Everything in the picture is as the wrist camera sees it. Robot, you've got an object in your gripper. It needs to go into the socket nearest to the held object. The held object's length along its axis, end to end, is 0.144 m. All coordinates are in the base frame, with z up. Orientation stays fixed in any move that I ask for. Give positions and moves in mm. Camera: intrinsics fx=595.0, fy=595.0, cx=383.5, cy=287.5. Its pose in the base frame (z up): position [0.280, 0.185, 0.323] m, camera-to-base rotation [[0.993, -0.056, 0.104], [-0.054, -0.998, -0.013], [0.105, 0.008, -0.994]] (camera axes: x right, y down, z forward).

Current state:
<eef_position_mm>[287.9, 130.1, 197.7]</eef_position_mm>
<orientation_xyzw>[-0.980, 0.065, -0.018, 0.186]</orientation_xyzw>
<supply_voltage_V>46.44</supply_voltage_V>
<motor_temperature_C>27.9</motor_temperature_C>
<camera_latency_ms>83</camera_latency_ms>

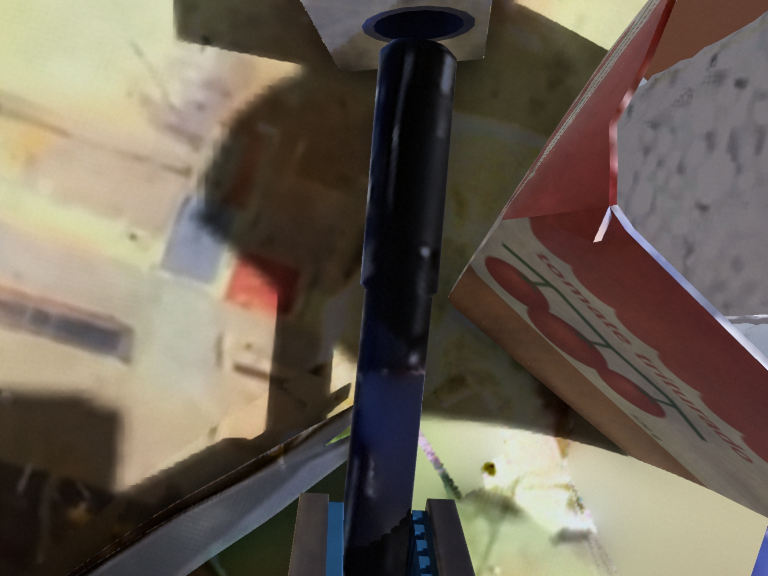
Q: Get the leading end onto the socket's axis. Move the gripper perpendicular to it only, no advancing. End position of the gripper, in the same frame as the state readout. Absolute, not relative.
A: [289.3, 130.1, 191.4]
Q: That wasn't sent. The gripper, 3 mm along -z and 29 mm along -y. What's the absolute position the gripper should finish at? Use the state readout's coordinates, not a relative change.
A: [287.9, 101.1, 194.7]
